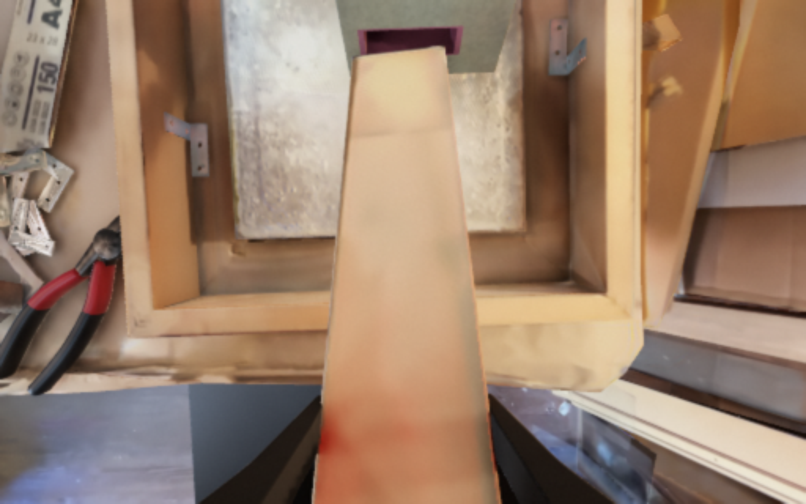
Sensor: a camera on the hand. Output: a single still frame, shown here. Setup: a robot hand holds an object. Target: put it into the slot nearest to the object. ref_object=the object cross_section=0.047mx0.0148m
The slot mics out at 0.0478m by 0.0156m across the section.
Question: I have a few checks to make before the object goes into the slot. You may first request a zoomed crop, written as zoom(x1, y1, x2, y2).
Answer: zoom(120, 0, 510, 390)
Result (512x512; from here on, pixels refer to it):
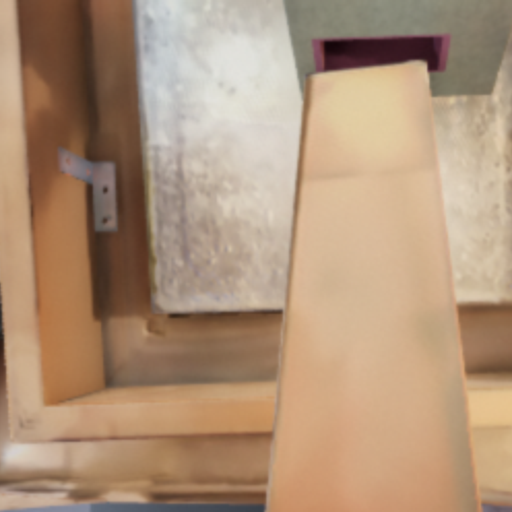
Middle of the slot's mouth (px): (381, 55)
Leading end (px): (366, 83)
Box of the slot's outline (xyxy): [319, 36, 443, 73]
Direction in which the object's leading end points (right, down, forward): [-0.03, -0.84, 0.54]
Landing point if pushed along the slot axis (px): (365, 60)
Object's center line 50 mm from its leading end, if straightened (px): (371, 192)

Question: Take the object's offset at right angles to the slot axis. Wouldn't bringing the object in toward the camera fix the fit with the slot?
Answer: Yes

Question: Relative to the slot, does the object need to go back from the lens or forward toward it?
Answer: Forward toward the lens, 1.5 mm.

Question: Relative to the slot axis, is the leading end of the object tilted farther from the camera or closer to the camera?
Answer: Farther

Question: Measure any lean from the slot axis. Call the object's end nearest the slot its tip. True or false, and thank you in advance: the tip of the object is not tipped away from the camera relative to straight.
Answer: False

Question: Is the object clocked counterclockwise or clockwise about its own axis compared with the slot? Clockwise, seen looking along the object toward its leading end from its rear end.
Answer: Counterclockwise
